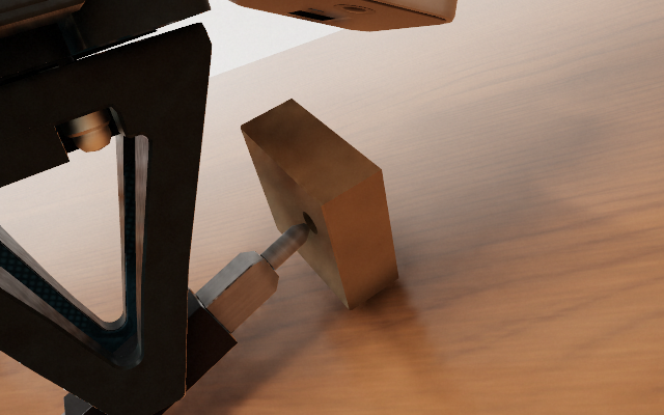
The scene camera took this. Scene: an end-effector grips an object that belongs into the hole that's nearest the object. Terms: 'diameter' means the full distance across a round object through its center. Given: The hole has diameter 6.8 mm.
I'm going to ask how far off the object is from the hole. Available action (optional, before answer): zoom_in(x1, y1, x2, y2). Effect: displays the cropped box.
zoom_in(170, 160, 330, 320)
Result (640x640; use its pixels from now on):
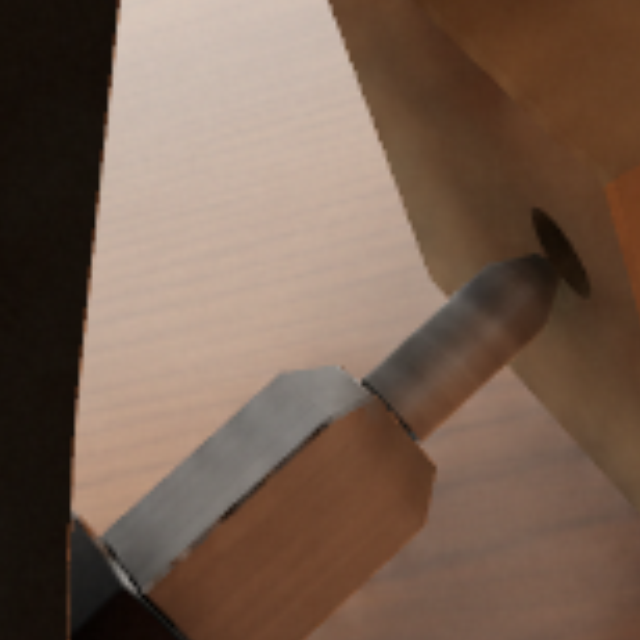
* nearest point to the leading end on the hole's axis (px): (553, 258)
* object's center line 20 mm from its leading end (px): (316, 481)
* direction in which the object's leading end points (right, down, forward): [0.72, -0.66, 0.21]
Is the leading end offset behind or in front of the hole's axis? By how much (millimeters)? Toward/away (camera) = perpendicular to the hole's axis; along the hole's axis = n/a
1.6 mm behind
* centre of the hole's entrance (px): (561, 253)
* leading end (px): (550, 264)
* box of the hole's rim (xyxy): [531, 207, 591, 299]
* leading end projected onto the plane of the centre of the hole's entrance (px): (558, 260)
